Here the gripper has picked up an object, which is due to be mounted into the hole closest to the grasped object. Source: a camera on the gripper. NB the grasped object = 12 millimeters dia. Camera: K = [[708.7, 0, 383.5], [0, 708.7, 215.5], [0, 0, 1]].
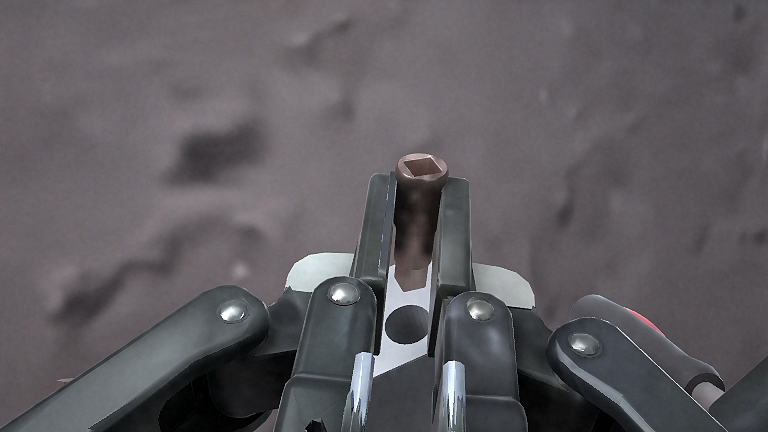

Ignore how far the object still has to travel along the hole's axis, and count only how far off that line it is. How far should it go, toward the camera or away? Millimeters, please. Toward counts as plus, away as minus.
-4.1 mm
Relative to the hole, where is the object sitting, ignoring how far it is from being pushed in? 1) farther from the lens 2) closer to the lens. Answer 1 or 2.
2
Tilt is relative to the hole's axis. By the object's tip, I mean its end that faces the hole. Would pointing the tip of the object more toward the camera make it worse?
Yes
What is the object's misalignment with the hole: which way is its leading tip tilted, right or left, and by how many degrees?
Left, 17 degrees
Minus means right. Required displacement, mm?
3.5 mm
